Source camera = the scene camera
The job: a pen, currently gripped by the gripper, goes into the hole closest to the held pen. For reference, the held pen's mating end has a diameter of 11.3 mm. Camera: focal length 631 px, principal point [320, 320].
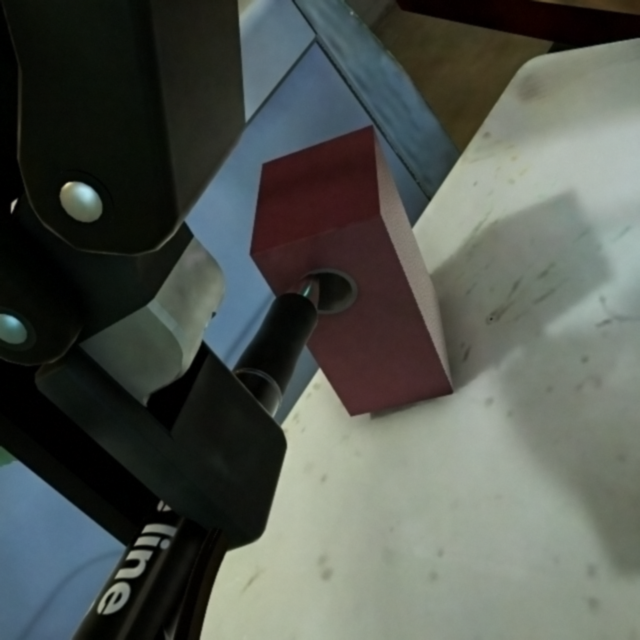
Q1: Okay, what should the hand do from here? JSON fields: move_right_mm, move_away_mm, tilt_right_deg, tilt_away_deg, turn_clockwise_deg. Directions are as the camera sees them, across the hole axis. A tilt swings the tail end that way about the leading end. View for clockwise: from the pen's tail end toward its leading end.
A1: {"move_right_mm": 3.5, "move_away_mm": 5.0, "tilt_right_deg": 11, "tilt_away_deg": 17, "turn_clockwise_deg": 0}
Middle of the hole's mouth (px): [326, 292]
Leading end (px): [312, 278]
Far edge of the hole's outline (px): [325, 310]
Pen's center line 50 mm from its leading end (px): [255, 389]
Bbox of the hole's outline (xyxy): [300, 272, 352, 310]
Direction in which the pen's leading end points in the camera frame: [0.21, -0.47, 0.86]
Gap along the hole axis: 0.5 mm
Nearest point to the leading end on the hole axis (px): [326, 293]
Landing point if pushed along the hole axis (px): [312, 277]
